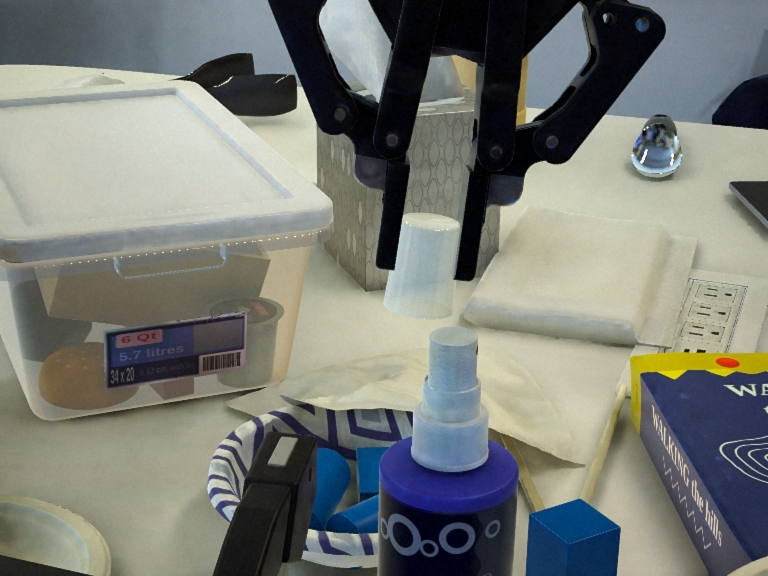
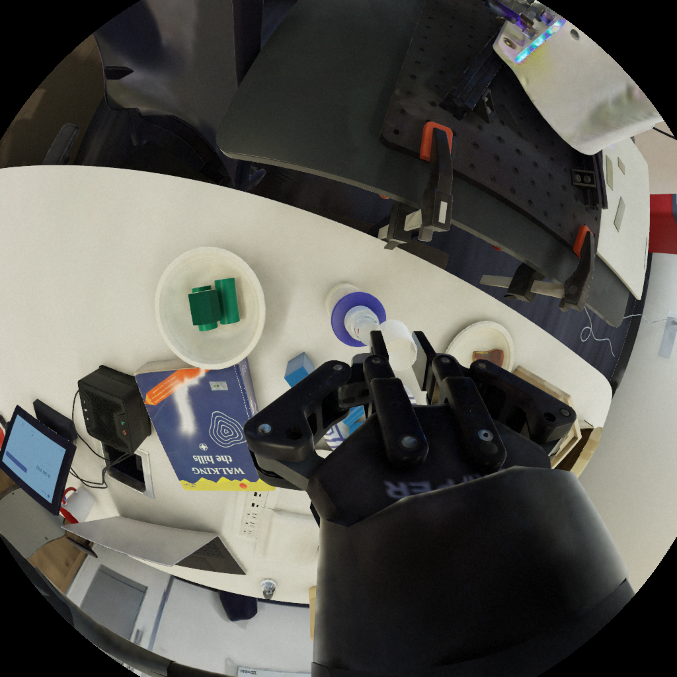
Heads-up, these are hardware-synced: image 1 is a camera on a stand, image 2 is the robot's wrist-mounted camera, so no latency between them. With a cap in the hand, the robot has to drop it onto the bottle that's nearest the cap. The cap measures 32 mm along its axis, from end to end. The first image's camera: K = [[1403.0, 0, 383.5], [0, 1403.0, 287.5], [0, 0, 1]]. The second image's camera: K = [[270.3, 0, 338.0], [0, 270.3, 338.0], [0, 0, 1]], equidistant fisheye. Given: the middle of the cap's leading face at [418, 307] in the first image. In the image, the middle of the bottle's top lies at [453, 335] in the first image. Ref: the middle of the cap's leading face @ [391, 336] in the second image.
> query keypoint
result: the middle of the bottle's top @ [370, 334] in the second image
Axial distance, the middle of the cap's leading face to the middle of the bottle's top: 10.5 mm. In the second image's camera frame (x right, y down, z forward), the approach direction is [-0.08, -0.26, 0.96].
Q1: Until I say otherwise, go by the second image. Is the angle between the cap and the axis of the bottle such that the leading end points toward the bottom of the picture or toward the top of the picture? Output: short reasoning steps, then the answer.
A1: Leading end at [391, 336]
30 mm back along its center line: [399, 353]
If it were straight, that would be at [405, 349]
The difference has a component of 3.9 px toward the bottom of the picture
At about 1.62 px/mm, that's 3.9 / 1.62 = 2.4 mm
Its tail end leans asin(2.4 / 30) = 5° that way, so its leading end points toward the top of the picture
Final answer: up
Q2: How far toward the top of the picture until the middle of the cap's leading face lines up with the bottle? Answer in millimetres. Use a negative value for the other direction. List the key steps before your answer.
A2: Leading end at [391, 336], bottle at [370, 334]
Gap along the axis ≈ 10.5 mm
Pushed straight on, it lands at [388, 332]
Its miss has a component of 1.1 px toward the top of the picture
Scale that way ≈ 1.34 px/mm
Offset = 1.1 / 1.34 = 0.8 mm
Final answer: -0.8
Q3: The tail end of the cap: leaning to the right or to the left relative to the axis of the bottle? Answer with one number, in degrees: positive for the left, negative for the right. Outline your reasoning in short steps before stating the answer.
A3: Leading end at [391, 336]
30 mm back along its center line: [399, 353]
If it were straight, that would be at [405, 349]
The difference has a component of 5.2 px to the left
At about 1.61 px/mm, that's 5.2 / 1.61 = 3.2 mm
Its tail end leans asin(3.2 / 30) = 6° that way, so its leading end points to the right
Final answer: 6
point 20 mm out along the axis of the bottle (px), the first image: [455, 282]
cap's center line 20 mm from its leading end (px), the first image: [426, 252]
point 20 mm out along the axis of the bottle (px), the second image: [377, 342]
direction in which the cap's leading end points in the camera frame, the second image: [0.03, -0.34, 0.94]
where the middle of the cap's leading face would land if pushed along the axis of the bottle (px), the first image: [417, 335]
